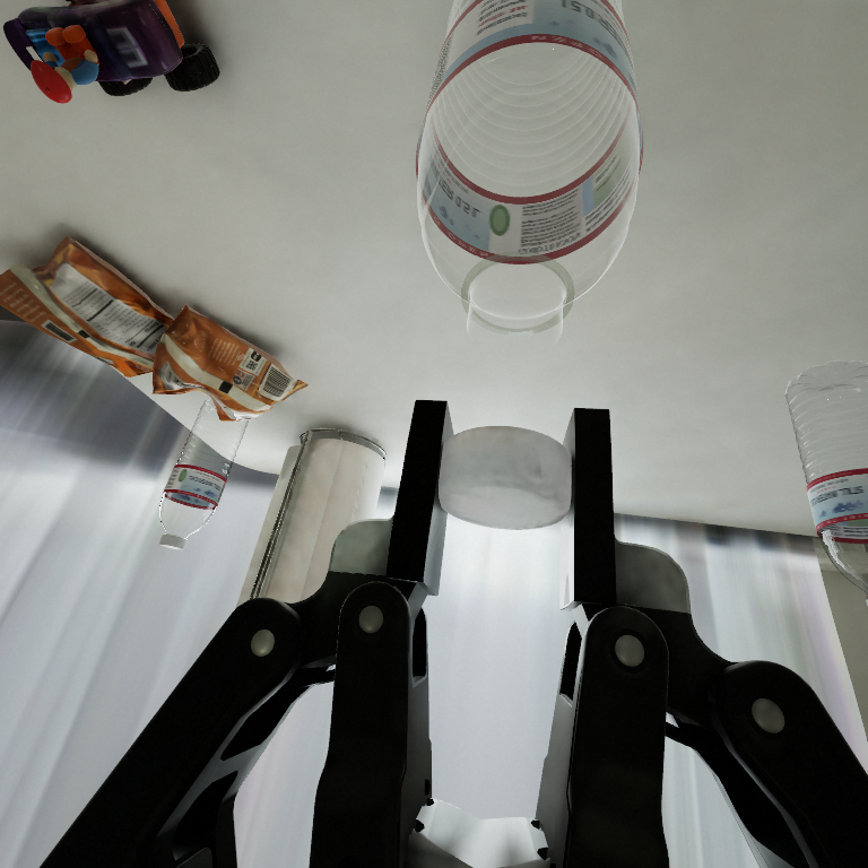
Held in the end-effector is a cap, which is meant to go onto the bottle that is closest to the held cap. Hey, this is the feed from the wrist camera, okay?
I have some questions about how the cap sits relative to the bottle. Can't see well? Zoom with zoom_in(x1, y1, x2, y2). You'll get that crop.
zoom_in(330, 220, 720, 610)
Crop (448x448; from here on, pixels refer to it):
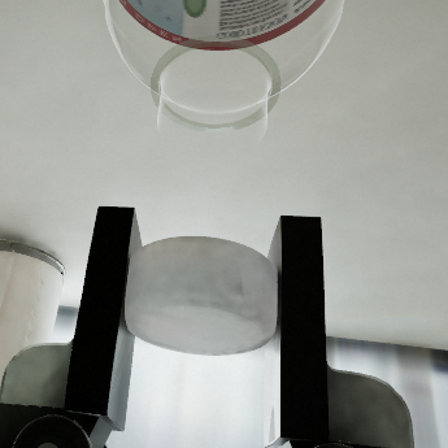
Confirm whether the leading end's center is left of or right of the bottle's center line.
right
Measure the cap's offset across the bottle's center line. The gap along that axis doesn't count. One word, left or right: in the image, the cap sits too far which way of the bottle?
right
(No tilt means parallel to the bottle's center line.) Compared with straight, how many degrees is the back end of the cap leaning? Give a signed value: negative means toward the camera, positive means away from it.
-3.4°
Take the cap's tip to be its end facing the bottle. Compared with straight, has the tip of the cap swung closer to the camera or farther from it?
farther
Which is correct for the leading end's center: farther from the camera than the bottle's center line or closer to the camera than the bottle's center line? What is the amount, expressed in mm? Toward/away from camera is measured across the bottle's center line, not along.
farther, 5.7 mm
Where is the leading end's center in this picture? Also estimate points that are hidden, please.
(200, 274)
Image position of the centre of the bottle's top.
(210, 126)
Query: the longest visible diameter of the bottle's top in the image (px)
110 px
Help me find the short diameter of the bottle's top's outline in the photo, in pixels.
72 px
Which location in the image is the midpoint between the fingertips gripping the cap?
(202, 231)
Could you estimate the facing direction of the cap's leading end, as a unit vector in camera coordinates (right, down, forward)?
[0.15, -0.86, 0.50]
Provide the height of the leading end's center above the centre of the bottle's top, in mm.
31.0 mm
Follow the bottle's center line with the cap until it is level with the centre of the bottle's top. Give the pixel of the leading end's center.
(211, 144)
